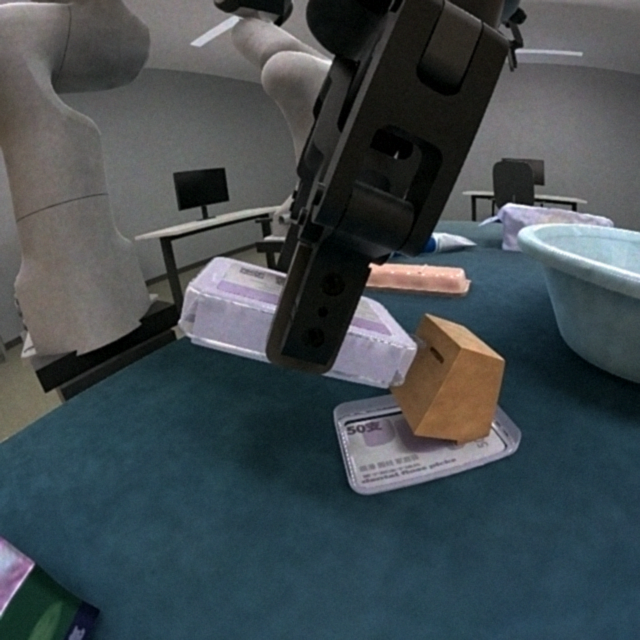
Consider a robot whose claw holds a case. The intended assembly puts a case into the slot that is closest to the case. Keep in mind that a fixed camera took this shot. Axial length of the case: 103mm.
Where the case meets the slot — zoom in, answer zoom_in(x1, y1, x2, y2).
zoom_in(330, 280, 460, 410)
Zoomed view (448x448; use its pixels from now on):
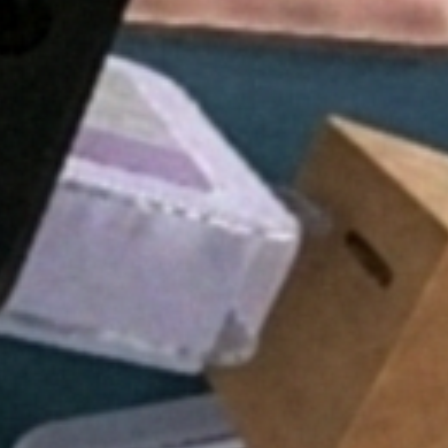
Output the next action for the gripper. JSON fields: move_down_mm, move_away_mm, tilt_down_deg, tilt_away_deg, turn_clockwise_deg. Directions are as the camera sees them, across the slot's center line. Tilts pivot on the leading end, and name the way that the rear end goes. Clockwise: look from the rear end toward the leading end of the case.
{"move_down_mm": 3.5, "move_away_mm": -9.5, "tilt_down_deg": -1, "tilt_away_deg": -1, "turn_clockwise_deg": 0}
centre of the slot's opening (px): [368, 257]
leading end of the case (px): [326, 217]
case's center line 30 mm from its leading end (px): [127, 163]
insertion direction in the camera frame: [0.94, 0.26, 0.23]
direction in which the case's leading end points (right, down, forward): [0.94, 0.25, 0.22]
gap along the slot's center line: 1.8 mm
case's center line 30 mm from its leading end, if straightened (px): [129, 160]
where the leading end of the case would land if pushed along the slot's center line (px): [337, 220]
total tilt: 1 degree
